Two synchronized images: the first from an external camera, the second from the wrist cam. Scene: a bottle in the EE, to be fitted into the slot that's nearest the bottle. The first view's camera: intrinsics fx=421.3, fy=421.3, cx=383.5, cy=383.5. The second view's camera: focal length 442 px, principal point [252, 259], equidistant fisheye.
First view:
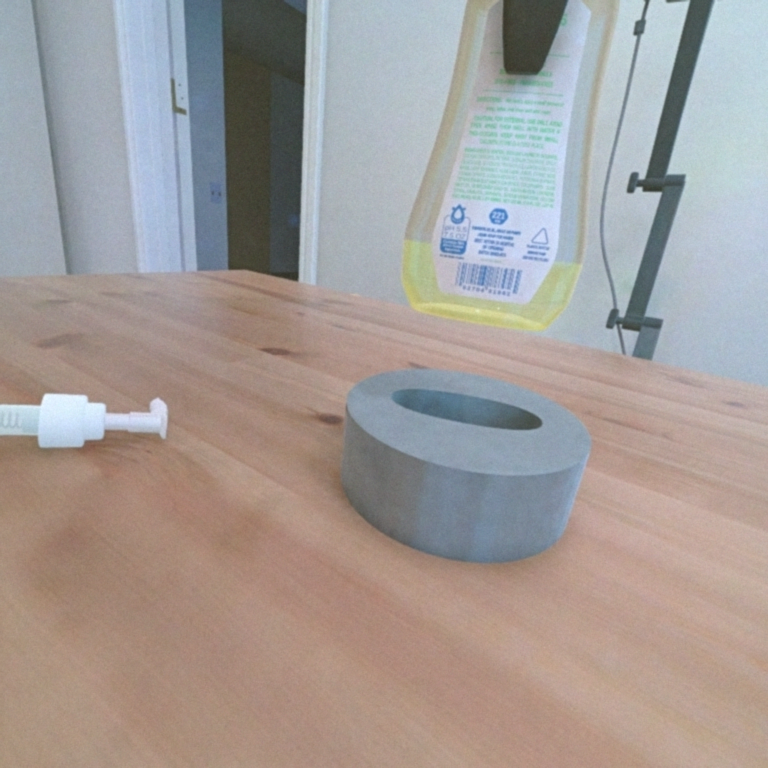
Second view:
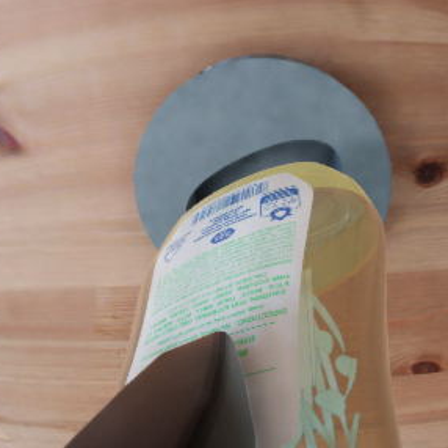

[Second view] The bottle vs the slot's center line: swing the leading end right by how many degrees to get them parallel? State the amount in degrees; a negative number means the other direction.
-1

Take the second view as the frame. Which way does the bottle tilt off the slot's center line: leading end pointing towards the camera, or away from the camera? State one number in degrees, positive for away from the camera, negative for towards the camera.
-1

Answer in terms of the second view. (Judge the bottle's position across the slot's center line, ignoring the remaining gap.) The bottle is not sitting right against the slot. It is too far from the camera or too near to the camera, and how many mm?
Too near to the camera, by 6.6 mm.

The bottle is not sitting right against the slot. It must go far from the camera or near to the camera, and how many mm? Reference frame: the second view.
Far from the camera, by 6.6 mm.
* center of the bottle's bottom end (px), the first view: [477, 316]
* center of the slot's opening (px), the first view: [464, 407]
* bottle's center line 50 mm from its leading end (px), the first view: [500, 199]
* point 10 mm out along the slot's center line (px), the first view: [468, 389]
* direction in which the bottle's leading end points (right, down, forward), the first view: [-0.12, 0.93, 0.35]
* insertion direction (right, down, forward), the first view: [-0.11, 0.93, 0.35]
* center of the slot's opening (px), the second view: [262, 192]
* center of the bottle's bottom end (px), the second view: [259, 223]
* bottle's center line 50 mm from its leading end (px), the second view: [254, 308]
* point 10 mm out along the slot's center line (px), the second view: [262, 200]
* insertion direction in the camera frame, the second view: [0.03, -0.49, 0.87]
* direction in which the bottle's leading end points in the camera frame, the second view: [0.04, -0.50, 0.86]
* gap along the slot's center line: 48.6 mm
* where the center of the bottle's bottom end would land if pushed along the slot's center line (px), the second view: [261, 178]
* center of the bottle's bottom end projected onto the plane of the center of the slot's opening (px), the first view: [459, 411]
